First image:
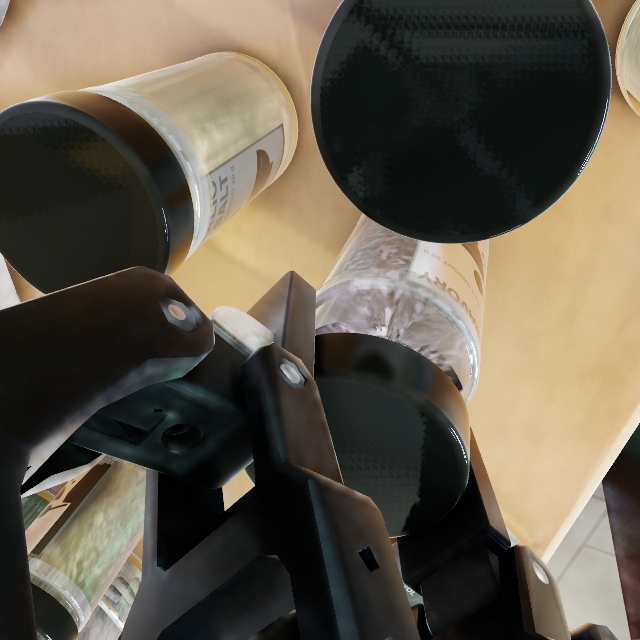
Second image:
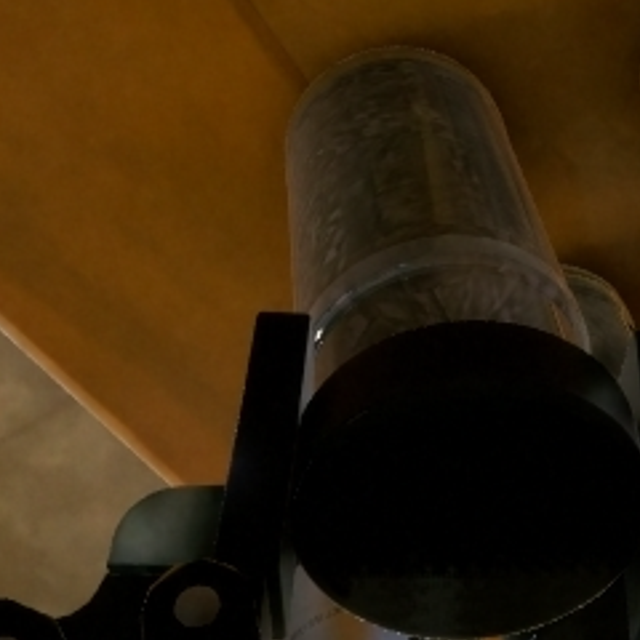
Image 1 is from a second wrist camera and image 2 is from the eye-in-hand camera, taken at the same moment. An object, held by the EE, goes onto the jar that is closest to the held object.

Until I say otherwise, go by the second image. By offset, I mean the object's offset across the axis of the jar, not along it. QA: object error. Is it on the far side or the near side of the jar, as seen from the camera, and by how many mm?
Near side, 2 mm
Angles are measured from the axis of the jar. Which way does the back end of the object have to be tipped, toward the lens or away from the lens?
Away from the lens
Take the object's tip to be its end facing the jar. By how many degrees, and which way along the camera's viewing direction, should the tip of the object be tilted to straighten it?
2° toward the camera
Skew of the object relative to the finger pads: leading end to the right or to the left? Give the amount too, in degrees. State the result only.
Left, 3°
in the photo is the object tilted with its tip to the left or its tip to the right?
right
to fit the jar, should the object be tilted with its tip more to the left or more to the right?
left
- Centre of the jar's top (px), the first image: [380, 366]
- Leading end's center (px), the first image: [357, 421]
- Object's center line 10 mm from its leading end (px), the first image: [349, 457]
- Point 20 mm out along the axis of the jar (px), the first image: [362, 421]
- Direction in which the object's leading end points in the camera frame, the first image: [0.21, -0.55, 0.81]
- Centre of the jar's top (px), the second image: [447, 383]
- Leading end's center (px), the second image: [466, 457]
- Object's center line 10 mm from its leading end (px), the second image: [471, 512]
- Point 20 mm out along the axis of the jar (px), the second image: [469, 480]
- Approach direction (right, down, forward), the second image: [-0.17, -0.56, 0.81]
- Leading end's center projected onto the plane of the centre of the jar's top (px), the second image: [446, 370]
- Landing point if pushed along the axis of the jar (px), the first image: [374, 372]
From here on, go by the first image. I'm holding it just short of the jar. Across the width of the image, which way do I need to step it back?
To the right.
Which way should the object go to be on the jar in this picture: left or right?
right
